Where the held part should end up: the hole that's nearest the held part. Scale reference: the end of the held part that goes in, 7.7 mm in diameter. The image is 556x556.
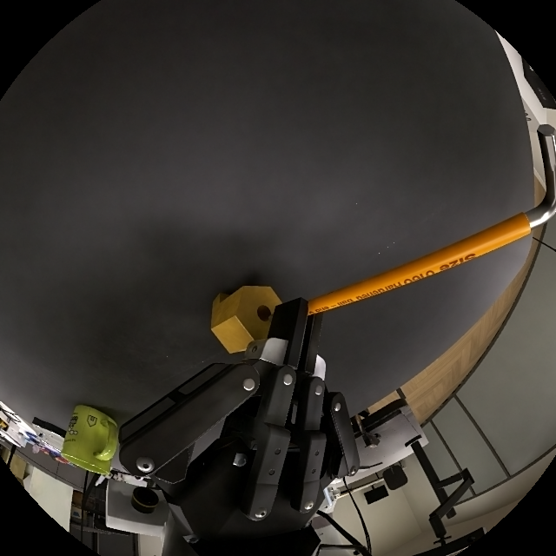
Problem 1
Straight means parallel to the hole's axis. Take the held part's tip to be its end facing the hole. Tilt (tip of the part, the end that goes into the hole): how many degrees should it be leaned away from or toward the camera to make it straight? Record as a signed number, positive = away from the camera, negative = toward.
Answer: -4°
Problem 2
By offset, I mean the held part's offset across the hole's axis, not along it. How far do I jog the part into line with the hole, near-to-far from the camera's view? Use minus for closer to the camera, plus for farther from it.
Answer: -1.6 mm
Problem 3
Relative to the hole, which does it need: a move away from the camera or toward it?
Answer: toward
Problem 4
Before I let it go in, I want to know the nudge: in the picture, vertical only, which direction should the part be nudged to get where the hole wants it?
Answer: Up
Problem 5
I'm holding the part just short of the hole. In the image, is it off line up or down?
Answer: down
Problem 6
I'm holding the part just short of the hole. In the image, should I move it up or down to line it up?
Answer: up
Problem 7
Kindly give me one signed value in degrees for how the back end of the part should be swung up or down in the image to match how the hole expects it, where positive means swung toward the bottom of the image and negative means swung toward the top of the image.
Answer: -4°
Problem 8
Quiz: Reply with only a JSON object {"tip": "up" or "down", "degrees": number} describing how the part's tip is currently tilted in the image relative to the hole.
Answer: {"tip": "up", "degrees": 4}
